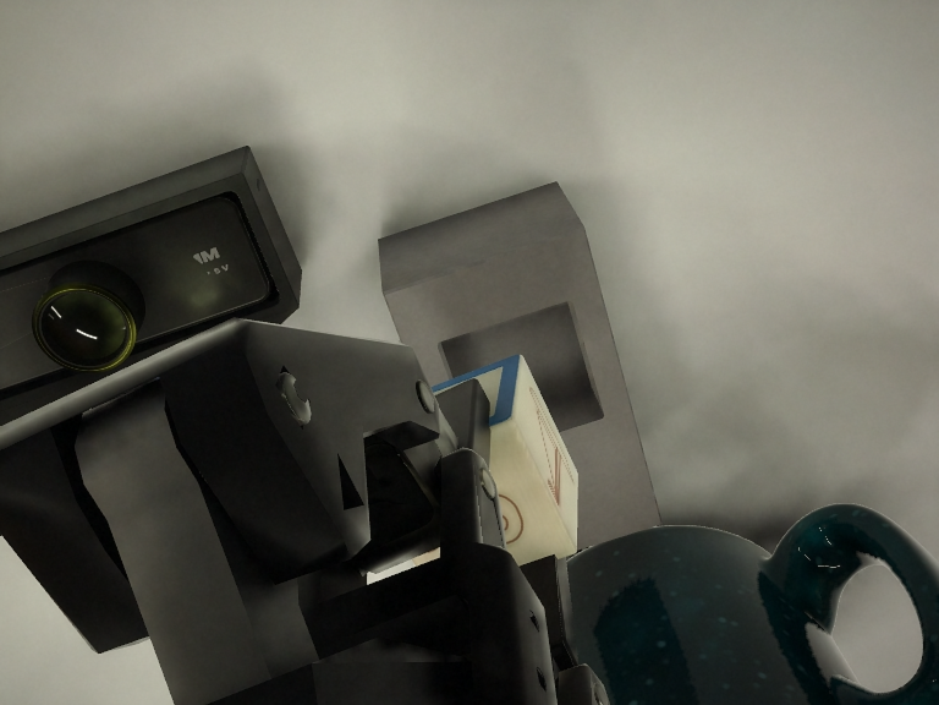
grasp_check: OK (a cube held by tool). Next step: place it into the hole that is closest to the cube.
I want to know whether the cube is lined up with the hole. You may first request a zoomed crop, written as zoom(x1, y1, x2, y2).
zoom(260, 180, 700, 620)
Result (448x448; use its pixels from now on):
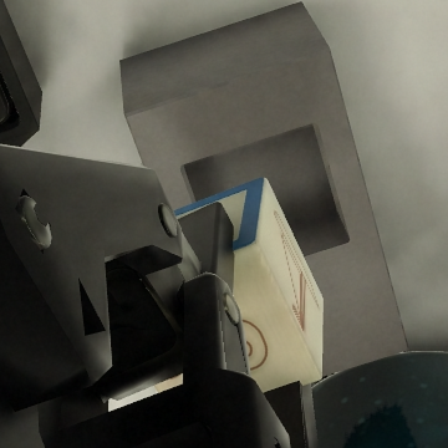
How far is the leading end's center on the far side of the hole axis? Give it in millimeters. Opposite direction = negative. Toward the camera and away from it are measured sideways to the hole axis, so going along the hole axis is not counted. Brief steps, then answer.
Leading end at [228, 262], hole at [267, 205]
Gap along the axis ≈ 26.7 mm
Pushed straight in, it lands at [214, 200]
Its miss has a component of 18.1 px toward the camera
Scale that way ≈ 3.89 px/mm
Offset = 18.1 / 3.89 = 4.7 mm
Answer: -4.7
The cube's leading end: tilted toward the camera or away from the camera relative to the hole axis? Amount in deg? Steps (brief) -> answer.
Leading end at [228, 262]
10 mm back along its center line: [224, 285]
If it were straight, that would be at [235, 288]
The difference has a component of 4.8 px toward the camera
At about 4.36 px/mm, that's 4.8 / 4.36 = 1.1 mm
Its tail end leans asin(1.1 / 10) = 6° that way, so its leading end points away from the camera
Answer: away, 6°
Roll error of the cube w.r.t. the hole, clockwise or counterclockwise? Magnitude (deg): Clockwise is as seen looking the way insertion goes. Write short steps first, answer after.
Across its leading end, its midline runs from [164, 285] to [295, 237]
Matched to the hole, that would run from [160, 277] to [299, 246]
So it's rolled about 8° counterclockwise
Answer: counterclockwise, 8°
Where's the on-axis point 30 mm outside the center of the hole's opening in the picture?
[289, 274]
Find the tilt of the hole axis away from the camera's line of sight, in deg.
29°
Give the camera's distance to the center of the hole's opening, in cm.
24.1 cm
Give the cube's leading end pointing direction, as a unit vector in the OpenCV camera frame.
[0.10, -0.39, 0.92]
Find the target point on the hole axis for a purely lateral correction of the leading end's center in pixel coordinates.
[287, 266]
